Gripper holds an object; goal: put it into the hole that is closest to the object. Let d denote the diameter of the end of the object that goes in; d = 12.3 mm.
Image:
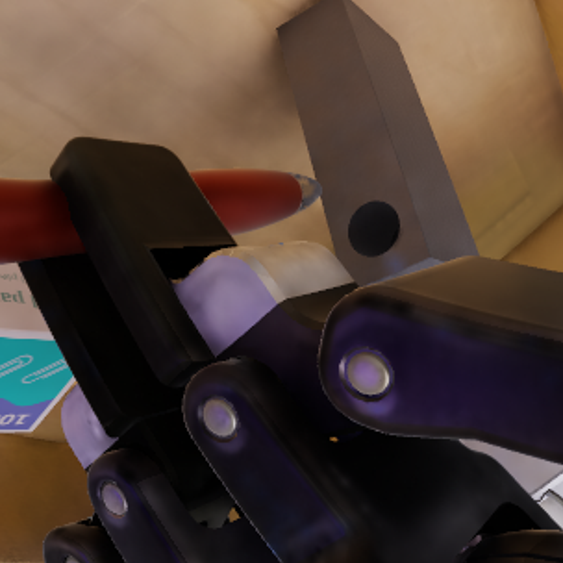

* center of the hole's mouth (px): (373, 228)
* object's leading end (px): (315, 189)
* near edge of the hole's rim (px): (397, 238)
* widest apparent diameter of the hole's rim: 58 px
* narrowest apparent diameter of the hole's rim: 50 px
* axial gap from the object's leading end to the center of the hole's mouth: 28 mm
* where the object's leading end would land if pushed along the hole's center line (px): (371, 214)
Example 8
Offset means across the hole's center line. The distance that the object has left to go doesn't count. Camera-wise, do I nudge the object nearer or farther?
nearer
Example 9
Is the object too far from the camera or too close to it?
Too far from the camera, by 2 mm.
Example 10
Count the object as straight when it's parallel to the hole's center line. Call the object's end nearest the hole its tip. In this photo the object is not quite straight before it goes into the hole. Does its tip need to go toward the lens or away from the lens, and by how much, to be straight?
Toward the lens, 12°
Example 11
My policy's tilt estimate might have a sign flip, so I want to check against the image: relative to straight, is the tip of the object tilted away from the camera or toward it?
The tip is tilted away from the camera.
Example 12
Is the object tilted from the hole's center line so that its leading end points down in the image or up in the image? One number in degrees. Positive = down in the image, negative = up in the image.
-15
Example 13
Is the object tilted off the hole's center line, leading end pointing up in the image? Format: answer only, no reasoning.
yes
